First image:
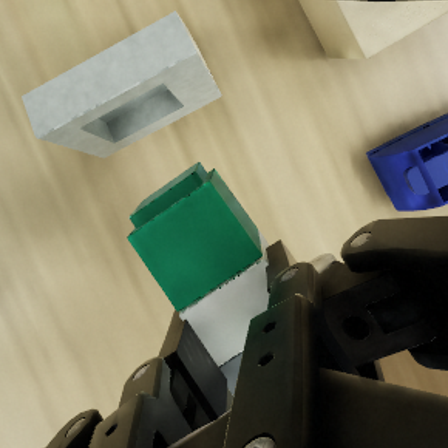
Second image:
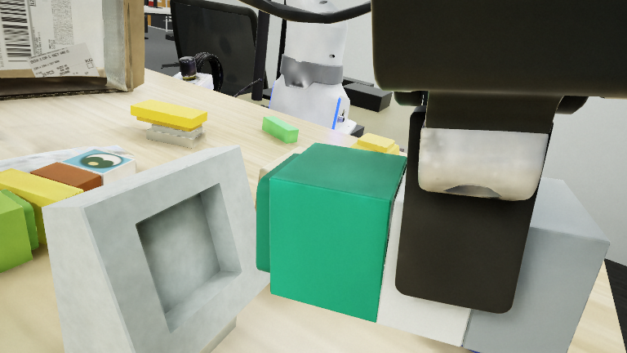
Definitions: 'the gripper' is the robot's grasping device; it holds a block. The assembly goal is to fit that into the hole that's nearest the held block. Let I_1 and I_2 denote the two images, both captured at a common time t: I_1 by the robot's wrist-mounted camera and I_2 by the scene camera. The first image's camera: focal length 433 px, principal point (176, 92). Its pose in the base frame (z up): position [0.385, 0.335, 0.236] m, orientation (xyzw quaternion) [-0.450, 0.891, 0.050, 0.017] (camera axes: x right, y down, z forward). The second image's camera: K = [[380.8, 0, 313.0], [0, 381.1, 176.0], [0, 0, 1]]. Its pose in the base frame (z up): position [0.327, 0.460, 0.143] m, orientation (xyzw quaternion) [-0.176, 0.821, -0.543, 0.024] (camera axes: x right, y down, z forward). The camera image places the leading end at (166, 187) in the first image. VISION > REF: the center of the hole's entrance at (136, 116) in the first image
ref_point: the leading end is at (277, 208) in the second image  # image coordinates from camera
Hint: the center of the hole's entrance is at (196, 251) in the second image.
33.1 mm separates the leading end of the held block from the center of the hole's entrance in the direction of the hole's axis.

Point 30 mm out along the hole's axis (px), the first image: (166, 185)
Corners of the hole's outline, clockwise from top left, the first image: (78, 128), (162, 83), (185, 106), (114, 143)
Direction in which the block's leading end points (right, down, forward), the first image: [-0.58, -0.81, 0.09]
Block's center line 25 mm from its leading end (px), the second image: (365, 227)
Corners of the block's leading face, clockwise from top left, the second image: (255, 180), (296, 149), (293, 228), (255, 275)
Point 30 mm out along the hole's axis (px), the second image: (273, 256)
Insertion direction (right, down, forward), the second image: [-0.88, 0.05, 0.48]
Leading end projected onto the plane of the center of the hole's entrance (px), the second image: (191, 209)
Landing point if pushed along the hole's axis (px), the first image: (130, 105)
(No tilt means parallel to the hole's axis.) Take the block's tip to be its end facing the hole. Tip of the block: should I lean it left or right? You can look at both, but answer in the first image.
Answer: Right.
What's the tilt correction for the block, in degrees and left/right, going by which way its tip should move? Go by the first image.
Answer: 11.0° right
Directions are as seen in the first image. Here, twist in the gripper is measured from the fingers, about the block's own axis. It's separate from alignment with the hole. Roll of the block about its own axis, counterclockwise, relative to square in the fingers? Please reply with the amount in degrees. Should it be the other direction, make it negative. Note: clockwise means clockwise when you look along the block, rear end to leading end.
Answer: 0.6
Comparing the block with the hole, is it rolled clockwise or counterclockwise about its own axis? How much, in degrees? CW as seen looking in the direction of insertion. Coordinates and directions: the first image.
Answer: 1.3 deg counterclockwise
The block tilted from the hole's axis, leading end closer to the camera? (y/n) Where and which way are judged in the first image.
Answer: Yes
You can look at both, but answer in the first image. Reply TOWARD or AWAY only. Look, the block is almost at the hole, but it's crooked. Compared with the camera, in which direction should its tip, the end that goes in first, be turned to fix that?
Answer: AWAY
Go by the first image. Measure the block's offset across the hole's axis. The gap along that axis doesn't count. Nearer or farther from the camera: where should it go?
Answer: farther
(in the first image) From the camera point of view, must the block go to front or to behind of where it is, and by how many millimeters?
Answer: To behind, 14 mm
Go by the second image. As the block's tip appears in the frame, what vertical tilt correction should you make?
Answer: Tip tilted down
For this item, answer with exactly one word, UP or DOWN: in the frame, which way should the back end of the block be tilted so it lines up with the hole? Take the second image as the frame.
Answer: UP
